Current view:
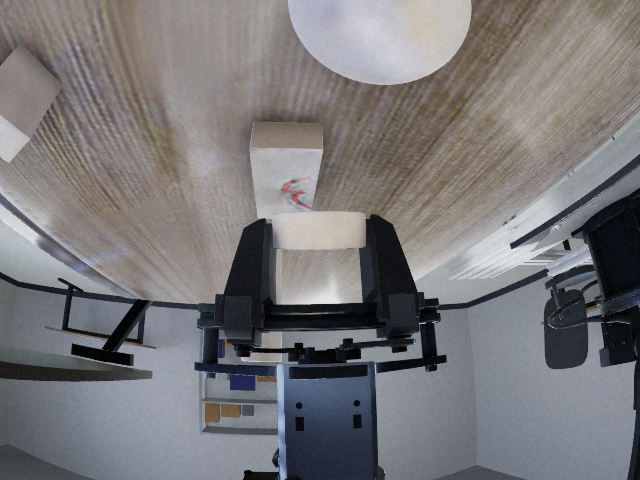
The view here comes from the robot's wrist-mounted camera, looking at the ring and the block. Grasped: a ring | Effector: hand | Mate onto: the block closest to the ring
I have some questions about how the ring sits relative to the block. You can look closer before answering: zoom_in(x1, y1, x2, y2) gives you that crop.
zoom_in(180, 50, 470, 340)
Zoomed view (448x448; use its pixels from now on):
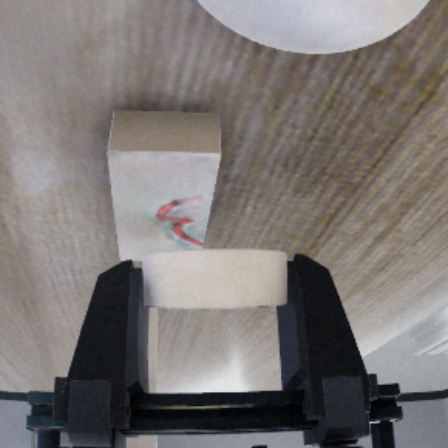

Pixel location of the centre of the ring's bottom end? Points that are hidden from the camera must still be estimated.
(214,253)

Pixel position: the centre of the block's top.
(161,216)

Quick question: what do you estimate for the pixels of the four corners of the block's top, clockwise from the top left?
(105,150), (222,154), (200,263), (120,261)

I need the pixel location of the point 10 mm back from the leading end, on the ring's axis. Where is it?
(214,287)

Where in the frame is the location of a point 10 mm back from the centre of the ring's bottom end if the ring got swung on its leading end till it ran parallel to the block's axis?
(215,284)

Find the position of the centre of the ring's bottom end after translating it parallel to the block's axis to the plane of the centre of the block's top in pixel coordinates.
(213,215)

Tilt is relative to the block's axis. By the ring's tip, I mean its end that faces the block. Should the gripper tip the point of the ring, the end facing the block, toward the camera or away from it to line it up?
Away from it

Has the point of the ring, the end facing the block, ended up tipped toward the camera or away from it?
Toward the camera

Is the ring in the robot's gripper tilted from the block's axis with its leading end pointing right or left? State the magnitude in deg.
left, 1°

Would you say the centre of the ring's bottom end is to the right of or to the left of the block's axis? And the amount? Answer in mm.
right, 15.7 mm

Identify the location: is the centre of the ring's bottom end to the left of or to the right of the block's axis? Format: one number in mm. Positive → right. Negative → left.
15.7

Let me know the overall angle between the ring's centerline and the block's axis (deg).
25°
